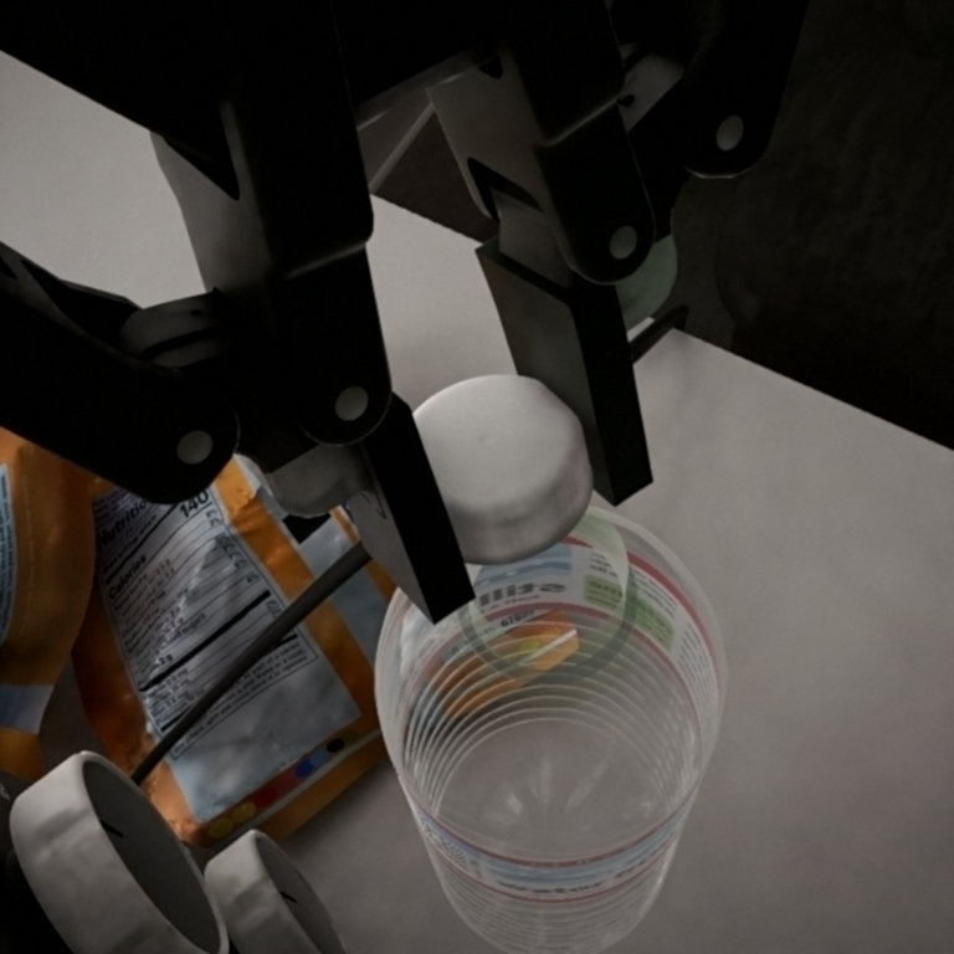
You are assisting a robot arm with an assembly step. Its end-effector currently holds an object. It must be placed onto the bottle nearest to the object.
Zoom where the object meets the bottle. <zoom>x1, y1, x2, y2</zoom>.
<zoom>310, 360, 720, 770</zoom>
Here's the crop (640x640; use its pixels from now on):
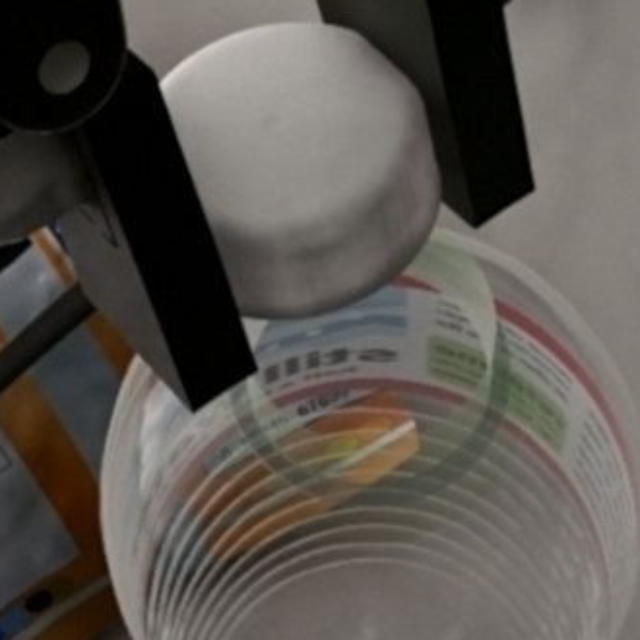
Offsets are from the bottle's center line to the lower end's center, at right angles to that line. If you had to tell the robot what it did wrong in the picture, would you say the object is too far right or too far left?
I'd say it's too far left.
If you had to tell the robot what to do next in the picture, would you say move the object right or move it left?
I'd say move it right.
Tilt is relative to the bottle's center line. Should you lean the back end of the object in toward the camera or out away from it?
toward
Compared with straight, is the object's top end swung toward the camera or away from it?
The top end is swung away from the camera.
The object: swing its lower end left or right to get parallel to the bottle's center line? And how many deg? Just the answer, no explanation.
7° left
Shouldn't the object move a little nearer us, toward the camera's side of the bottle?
Yes
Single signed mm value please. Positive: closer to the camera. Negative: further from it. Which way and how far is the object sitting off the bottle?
-10
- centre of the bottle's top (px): (368, 366)
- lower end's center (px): (295, 202)
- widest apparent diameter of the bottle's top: 285 px
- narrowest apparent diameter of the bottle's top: 261 px
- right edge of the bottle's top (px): (512, 356)
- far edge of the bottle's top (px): (358, 237)
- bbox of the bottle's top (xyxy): [228, 239, 511, 501]
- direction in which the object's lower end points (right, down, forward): [0.19, 0.64, 0.74]
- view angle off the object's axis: 41°
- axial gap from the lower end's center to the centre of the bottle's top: 17 mm
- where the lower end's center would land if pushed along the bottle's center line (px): (303, 279)
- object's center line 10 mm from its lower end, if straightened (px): (290, 151)
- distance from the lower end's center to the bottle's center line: 11 mm
